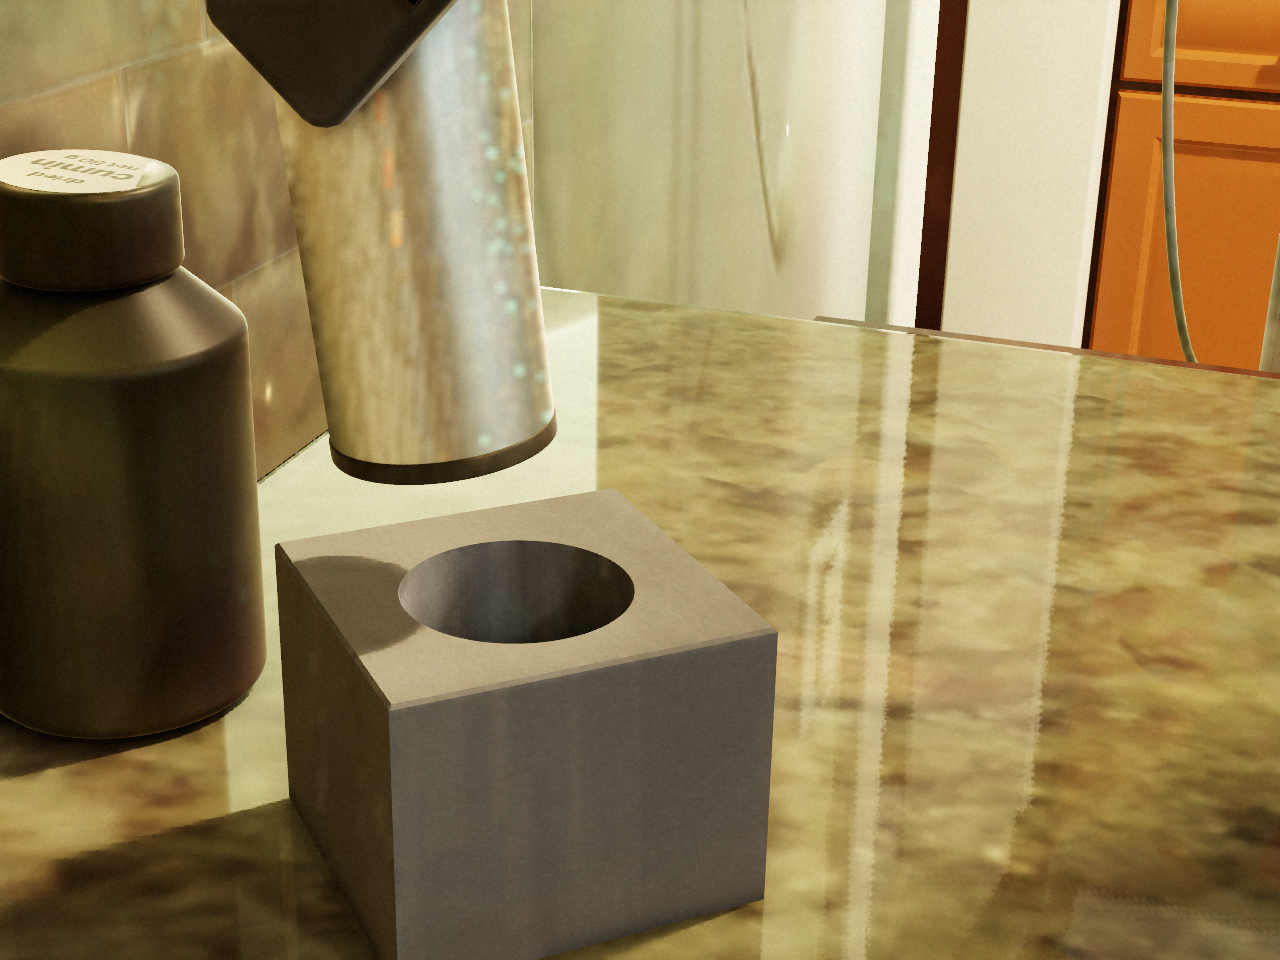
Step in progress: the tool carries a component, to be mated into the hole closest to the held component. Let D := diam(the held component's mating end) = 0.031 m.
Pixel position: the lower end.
(445, 441)

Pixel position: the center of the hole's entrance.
(516, 589)

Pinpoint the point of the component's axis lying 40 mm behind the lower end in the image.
(403, 153)

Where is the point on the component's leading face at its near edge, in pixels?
(443, 484)

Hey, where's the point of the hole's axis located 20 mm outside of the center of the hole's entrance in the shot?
(516, 455)

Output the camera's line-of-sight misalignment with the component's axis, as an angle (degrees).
70 deg

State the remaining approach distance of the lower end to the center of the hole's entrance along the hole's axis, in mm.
20.5 mm

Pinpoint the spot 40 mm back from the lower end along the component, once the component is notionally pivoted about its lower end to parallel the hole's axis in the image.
(439, 152)

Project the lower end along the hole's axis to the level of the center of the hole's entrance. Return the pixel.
(448, 577)

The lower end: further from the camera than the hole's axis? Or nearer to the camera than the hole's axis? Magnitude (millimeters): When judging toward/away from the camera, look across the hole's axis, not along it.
Further, 4.1 mm

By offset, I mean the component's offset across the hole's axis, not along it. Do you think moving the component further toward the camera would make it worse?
No

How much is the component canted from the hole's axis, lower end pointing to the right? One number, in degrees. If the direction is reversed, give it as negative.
7

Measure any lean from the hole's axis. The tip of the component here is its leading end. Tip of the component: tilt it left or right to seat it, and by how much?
Left by 7°

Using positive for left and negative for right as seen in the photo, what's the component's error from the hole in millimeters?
+9.6 mm

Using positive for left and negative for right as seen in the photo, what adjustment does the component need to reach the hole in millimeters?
-9.6 mm

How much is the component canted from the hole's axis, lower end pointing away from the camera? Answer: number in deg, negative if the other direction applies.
-1

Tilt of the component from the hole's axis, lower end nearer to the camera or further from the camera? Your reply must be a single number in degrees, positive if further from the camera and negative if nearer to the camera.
-1
